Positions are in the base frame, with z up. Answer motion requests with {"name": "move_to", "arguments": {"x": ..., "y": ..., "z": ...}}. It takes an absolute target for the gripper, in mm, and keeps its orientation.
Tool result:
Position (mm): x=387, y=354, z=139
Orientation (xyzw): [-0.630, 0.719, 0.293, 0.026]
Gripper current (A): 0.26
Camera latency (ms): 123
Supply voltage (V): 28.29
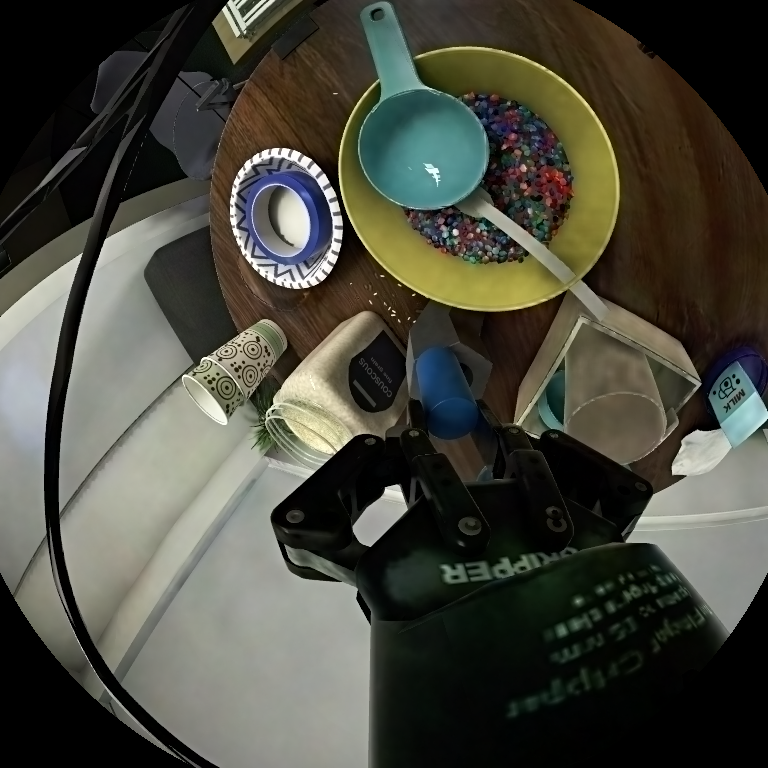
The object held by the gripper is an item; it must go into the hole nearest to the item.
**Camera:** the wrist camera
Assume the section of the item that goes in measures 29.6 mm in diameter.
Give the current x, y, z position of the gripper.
x=387, y=354, z=139
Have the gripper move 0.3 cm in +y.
{"name": "move_to", "arguments": {"x": 387, "y": 357, "z": 139}}
